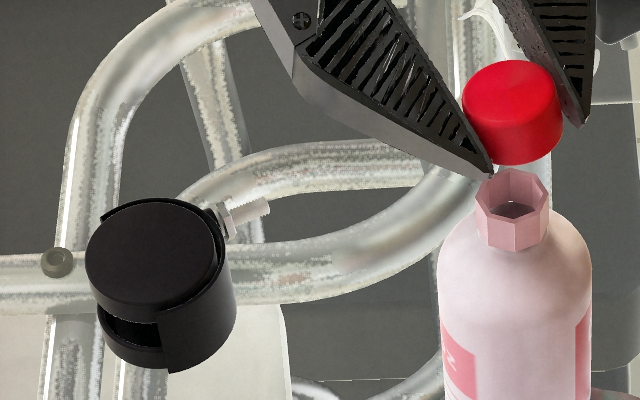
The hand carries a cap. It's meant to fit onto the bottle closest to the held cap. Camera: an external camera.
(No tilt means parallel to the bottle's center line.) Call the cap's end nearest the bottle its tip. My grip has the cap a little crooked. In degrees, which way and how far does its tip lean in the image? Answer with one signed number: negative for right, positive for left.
-7°
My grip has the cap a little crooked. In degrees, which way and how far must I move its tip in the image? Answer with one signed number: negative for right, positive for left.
7°
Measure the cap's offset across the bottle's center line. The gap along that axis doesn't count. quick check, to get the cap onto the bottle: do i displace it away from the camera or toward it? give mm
away from the camera, 2 mm
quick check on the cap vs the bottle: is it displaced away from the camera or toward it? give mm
toward the camera, 2 mm
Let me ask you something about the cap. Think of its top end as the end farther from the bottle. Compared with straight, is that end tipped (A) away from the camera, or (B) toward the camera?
A
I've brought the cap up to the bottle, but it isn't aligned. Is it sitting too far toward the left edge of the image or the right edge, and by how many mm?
The right edge, 2 mm
